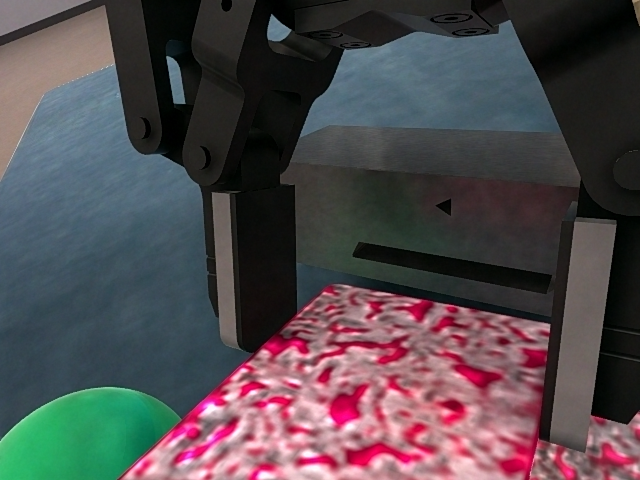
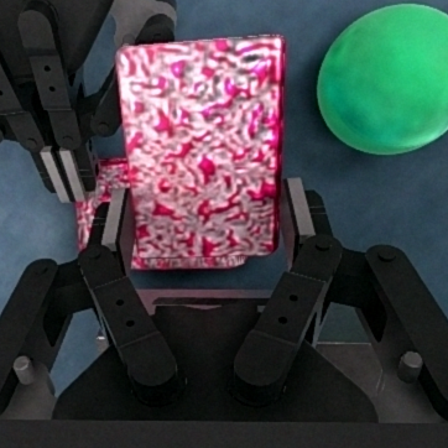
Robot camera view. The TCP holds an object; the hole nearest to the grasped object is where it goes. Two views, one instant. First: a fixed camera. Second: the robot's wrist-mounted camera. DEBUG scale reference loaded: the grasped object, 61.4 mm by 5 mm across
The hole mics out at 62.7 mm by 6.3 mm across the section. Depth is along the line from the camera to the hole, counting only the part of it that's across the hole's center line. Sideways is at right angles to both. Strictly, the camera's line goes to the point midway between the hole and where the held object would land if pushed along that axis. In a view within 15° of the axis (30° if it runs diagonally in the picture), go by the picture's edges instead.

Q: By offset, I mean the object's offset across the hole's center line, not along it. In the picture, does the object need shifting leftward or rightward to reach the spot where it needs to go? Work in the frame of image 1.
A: It needs shifting leftward.
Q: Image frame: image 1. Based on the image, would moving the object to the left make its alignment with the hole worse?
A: No
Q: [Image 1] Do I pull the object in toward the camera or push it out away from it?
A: Push it out away from the camera, 3.7 mm.
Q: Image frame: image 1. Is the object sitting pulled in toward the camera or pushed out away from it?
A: Pulled in toward the camera, 3.7 mm.
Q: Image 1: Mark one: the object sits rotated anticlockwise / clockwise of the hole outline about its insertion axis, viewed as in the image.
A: anticlockwise
